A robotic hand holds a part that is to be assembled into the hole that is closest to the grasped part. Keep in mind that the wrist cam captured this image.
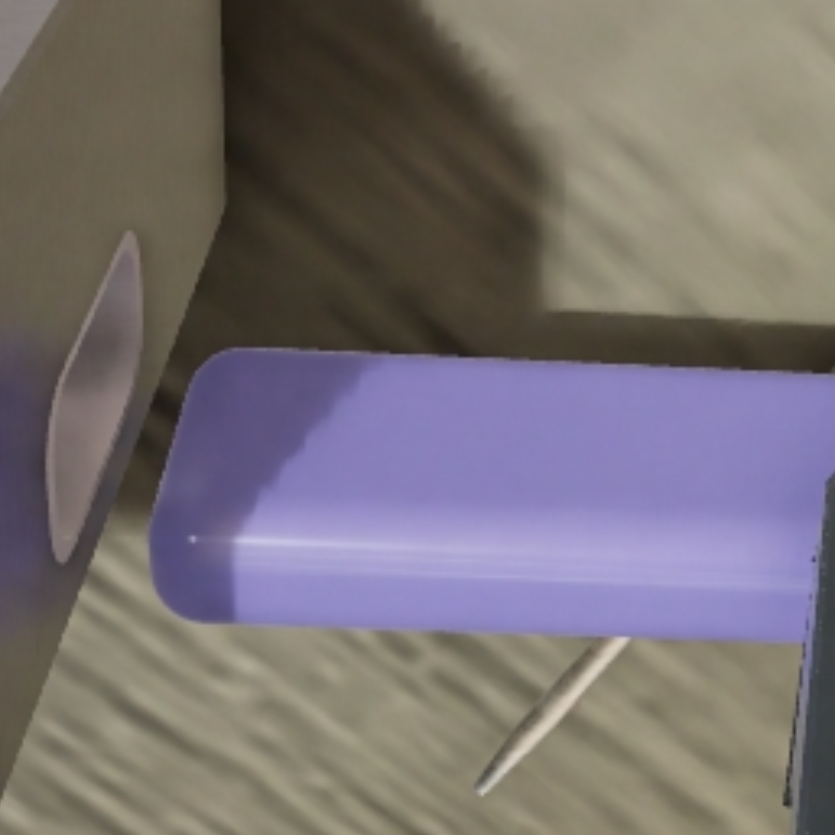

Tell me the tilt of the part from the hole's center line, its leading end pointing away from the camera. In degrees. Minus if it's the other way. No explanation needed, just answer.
0

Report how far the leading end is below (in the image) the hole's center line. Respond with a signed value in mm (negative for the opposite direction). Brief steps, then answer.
Leading end at (169, 478), hole at (98, 388)
Gap along the axis ≈ 2.7 mm
Pushed straight in, it lands at (130, 476)
Its miss has a component of 86.2 px down in the image
Scale that way ≈ 14.66 px/mm
Offset = 86.2 / 14.66 = 5.9 mm
So: 5.9

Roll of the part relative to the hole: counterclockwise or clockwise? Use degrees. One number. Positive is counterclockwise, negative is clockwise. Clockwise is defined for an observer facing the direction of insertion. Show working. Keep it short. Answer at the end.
Across its leading end, its midline runs from (166, 429) to (173, 524)
Matched to the hole, that would run from (167, 425) to (171, 529)
So it's rolled about 7° counterclockwise
So: 7

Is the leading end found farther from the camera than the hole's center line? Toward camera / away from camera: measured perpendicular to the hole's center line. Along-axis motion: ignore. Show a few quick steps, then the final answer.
Leading end at (169, 478), hole at (98, 388)
Gap along the axis ≈ 2.7 mm
Pushed straight in, it lands at (130, 476)
Its miss has a component of 40.1 px farther from the camera
Scale that way ≈ 3.08 px/mm
Offset = 40.1 / 3.08 = 13.0 mm
So: Yes
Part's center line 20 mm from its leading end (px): (451, 489)
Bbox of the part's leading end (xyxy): [138, 357, 196, 607]
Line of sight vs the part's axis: 80°
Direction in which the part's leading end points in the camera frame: [-0.99, -0.06, -0.11]
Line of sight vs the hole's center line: 78°
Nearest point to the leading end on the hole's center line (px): (140, 390)
